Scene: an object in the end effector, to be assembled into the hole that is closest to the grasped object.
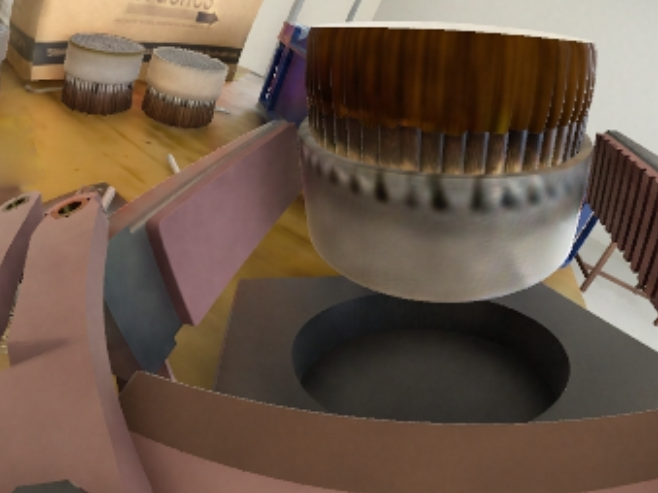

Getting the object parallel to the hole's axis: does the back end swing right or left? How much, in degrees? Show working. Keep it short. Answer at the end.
Leading end at (441, 214)
50 mm back along its center line: (450, 49)
If it were straight, that would be at (452, 53)
The difference has a component of 2.2 px left
At about 3.52 px/mm, that's 2.2 / 3.52 = 0.6 mm
Its back end leans asin(0.6 / 50) = 1° that way, so its leading end points right
Final answer: 1° right
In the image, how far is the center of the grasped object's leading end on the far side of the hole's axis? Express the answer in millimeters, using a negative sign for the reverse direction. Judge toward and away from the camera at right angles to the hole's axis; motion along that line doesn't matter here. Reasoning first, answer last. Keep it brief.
Leading end at (441, 214), hole at (431, 345)
Gap along the axis ≈ 38.3 mm
Pushed straight in, it lands at (433, 324)
Its miss has a component of 20.5 px away from the camera
Scale that way ≈ 1.49 px/mm
Offset = 20.5 / 1.49 = 13.8 mm
Final answer: 13.8
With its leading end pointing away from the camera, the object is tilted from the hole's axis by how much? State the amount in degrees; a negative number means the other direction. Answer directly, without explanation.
18
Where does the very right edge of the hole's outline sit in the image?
(565, 349)
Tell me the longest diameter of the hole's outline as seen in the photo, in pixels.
278
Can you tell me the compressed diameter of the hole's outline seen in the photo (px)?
149
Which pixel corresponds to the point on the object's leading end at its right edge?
(568, 221)
